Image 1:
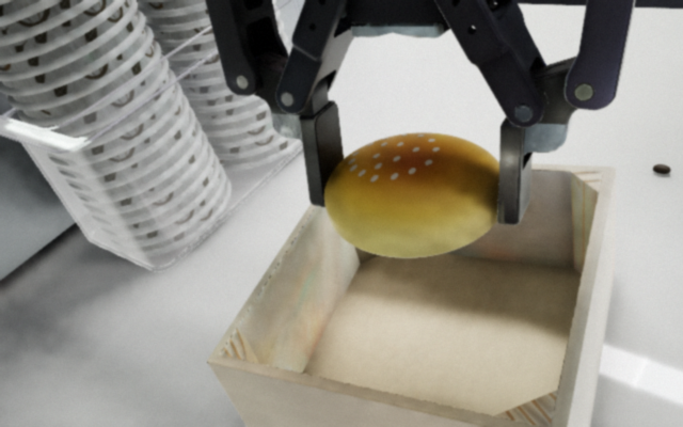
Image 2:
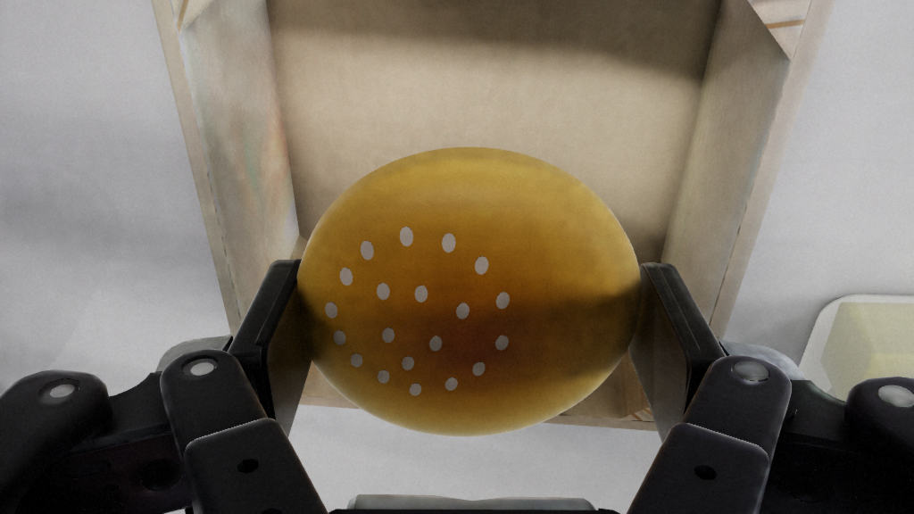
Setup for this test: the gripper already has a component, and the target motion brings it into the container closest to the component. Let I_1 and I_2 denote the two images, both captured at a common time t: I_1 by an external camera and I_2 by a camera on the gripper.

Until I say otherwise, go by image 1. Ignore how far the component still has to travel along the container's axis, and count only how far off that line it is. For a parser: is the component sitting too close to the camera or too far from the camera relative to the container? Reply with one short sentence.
It is too far from the camera.
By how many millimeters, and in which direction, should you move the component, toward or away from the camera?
5.1 mm toward the camera
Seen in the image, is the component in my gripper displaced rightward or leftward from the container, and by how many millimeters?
Rightward, 3.6 mm
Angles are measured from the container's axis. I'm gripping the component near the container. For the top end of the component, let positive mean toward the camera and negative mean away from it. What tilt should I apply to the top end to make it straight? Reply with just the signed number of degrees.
1.5
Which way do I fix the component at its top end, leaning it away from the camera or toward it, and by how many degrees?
Toward the camera, 1.5°
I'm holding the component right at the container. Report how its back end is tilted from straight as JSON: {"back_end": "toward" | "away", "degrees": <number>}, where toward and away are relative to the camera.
{"back_end": "away", "degrees": 1.5}
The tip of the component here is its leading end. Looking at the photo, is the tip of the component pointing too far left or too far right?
It's pointing too far left.
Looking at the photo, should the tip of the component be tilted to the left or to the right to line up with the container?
To the right.
